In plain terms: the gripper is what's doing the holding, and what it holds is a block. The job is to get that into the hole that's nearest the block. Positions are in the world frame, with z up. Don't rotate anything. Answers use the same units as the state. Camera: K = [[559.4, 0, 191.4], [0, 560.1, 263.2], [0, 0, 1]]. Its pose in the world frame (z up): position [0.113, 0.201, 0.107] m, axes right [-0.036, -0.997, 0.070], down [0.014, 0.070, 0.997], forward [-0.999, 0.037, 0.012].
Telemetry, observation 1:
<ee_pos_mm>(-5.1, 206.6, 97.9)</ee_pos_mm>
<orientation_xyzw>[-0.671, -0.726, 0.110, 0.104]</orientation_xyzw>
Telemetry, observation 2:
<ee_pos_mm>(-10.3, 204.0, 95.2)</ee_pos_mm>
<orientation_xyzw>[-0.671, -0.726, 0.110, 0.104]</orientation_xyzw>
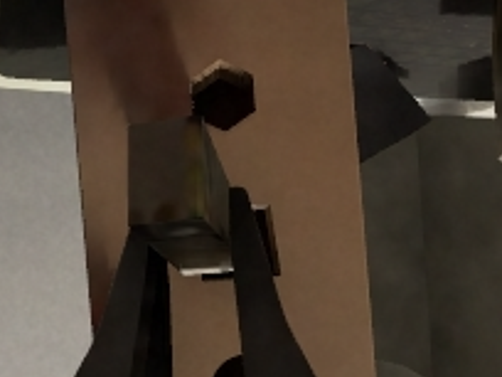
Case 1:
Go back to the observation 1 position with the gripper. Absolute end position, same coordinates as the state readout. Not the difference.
(-5.1, 206.6, 97.9)
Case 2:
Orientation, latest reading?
[-0.671, -0.726, 0.110, 0.104]
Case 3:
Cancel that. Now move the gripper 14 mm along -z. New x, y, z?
(-10.3, 204.0, 81.2)
